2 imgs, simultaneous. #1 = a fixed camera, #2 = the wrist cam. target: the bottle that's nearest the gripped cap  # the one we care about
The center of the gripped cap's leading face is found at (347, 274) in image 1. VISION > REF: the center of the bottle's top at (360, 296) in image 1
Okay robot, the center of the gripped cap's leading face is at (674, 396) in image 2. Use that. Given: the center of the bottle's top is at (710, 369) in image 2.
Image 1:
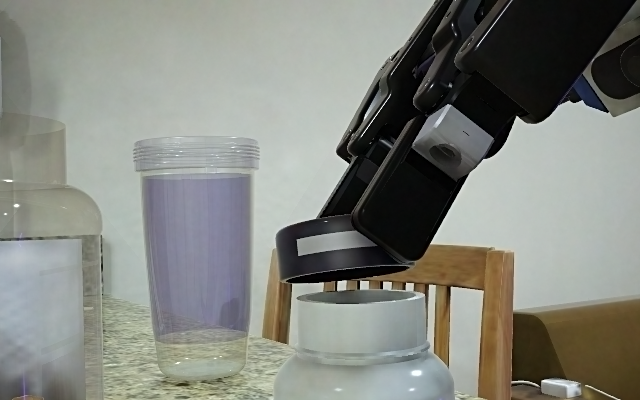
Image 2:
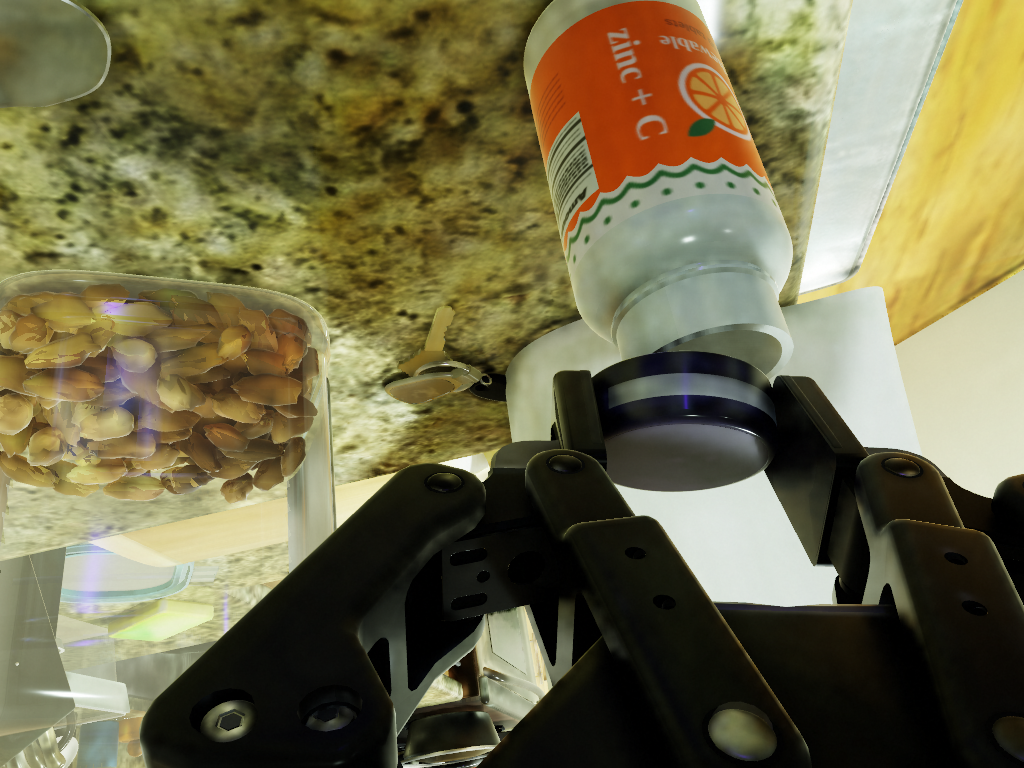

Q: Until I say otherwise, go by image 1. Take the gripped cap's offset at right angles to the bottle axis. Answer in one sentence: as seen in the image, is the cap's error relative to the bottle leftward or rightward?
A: Its error is leftward.
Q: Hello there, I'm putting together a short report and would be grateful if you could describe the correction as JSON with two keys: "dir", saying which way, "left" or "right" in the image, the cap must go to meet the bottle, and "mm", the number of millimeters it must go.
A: {"dir": "right", "mm": 3.4}
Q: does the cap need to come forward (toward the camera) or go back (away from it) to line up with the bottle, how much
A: forward, 8.6 mm
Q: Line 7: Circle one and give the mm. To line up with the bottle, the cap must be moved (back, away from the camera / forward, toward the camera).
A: Forward, toward the camera, 8.6 mm
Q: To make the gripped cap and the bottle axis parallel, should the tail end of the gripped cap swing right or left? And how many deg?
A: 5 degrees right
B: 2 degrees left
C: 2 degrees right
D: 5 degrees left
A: A
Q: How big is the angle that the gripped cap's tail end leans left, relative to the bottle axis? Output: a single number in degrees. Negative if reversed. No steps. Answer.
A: 5
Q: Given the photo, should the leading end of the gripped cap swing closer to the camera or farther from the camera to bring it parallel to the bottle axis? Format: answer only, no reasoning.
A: Farther
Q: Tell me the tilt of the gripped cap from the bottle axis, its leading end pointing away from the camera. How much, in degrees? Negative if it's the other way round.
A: -10
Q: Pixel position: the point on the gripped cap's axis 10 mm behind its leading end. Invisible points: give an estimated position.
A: (343, 240)
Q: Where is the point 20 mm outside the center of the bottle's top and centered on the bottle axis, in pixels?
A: (358, 224)
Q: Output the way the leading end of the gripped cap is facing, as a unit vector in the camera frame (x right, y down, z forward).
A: [0.11, 0.98, -0.19]
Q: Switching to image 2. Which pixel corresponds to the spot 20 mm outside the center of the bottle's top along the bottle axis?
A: (735, 453)
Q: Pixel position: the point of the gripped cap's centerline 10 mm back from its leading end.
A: (676, 439)
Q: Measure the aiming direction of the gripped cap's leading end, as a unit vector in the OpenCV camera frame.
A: [0.04, -0.88, 0.46]
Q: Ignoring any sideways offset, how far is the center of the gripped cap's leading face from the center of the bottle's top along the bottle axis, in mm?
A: 5.3 mm
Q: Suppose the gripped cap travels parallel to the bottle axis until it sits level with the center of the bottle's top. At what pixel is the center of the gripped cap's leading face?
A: (668, 375)
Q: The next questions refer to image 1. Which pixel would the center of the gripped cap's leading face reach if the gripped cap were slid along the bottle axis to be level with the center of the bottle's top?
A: (348, 293)
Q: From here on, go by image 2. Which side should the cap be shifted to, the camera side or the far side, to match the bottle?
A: The far side, 2.9 mm.
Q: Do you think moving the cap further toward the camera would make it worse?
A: Yes
